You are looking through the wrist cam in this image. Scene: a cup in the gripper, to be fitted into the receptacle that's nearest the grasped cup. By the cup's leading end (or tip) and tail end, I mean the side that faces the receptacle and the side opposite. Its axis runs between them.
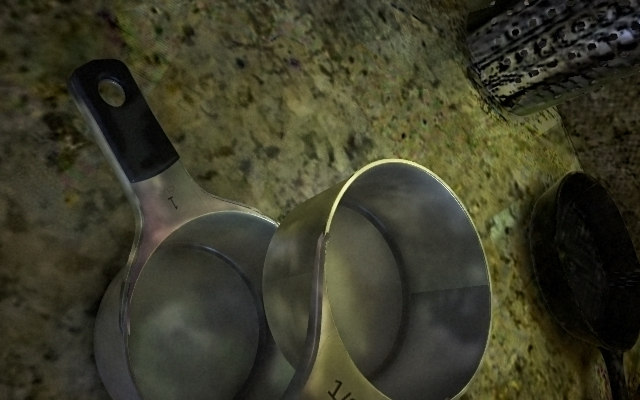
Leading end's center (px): (340, 289)
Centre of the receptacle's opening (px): (243, 323)
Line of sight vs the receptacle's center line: 32 deg
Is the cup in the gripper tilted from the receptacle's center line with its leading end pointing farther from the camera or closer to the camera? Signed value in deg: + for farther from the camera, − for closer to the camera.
1
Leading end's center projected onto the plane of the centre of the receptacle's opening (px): (279, 301)
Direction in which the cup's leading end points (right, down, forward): [-0.62, 0.23, 0.75]
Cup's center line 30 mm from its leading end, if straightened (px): (408, 277)
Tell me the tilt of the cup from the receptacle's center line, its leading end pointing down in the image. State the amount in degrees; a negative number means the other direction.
-1
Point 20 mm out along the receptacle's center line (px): (275, 319)
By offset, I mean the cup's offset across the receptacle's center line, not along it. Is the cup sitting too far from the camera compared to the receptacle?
Yes
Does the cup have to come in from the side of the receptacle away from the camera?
Yes
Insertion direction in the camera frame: [-0.64, 0.25, 0.73]
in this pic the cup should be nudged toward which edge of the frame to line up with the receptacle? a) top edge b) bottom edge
b
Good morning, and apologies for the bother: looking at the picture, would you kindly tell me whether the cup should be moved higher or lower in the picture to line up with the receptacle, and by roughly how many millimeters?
Lower, by 6 mm
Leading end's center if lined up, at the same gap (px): (303, 315)
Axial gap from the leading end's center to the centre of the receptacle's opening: 3.6 cm
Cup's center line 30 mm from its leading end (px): (407, 279)
